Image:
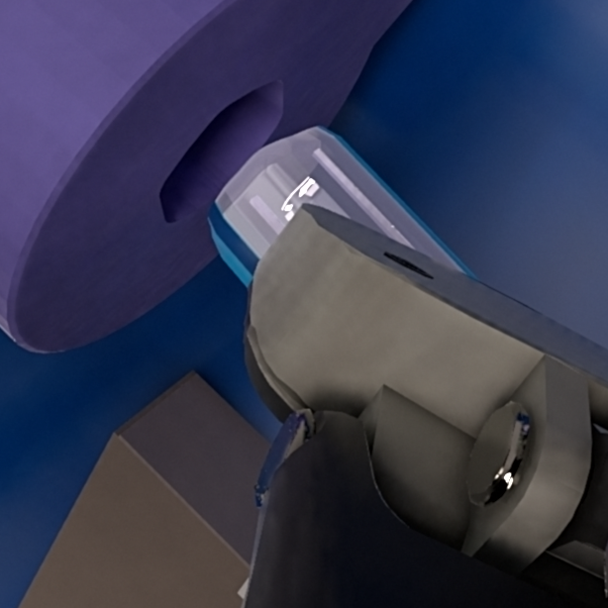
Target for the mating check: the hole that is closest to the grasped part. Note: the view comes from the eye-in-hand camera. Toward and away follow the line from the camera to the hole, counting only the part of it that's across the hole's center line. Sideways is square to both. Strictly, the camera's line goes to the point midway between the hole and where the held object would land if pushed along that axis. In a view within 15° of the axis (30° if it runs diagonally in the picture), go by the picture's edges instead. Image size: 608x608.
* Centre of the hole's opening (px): (225, 151)
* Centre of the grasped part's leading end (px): (260, 173)
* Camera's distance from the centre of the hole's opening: 15.0 cm
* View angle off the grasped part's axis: 68 degrees
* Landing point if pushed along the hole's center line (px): (232, 149)

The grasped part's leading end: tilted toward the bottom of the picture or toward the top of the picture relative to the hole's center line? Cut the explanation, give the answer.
Up

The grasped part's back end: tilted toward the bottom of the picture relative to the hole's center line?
Yes
